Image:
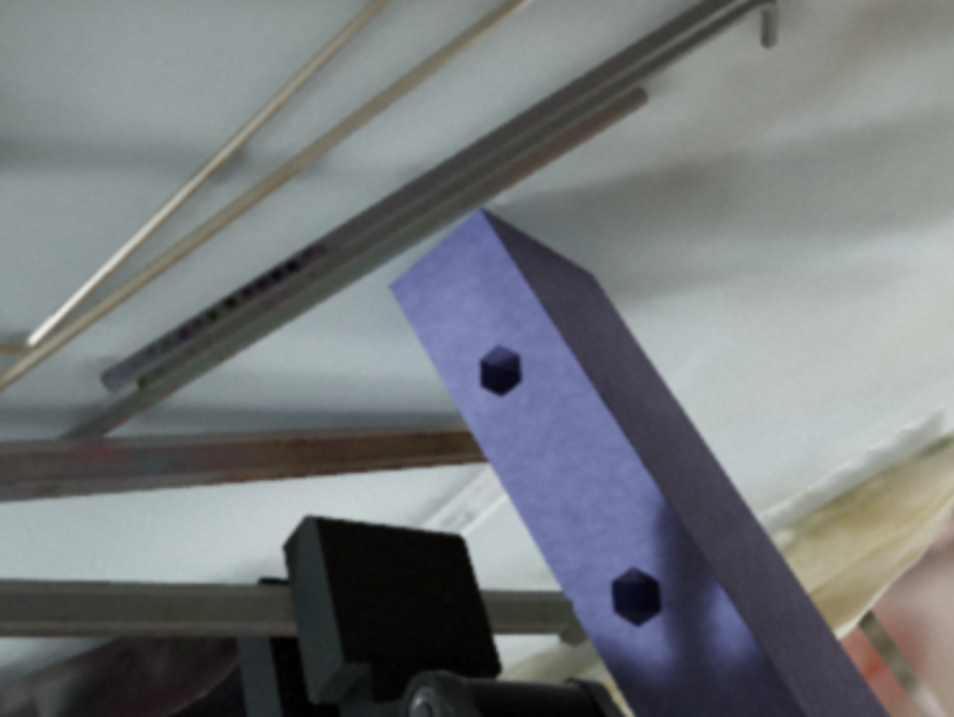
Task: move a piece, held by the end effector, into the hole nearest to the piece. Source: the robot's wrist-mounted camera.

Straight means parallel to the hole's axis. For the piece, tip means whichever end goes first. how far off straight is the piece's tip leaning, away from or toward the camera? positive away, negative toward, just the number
-24.4°
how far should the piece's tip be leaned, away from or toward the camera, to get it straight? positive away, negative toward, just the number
+24.4°
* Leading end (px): (563, 612)
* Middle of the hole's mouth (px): (636, 596)
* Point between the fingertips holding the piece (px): (346, 564)
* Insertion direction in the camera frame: [0.49, 0.17, 0.86]
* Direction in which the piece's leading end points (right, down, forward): [0.80, 0.13, 0.58]
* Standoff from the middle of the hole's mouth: 25 mm
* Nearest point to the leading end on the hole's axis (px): (561, 596)
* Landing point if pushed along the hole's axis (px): (638, 611)
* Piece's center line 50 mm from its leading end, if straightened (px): (318, 617)
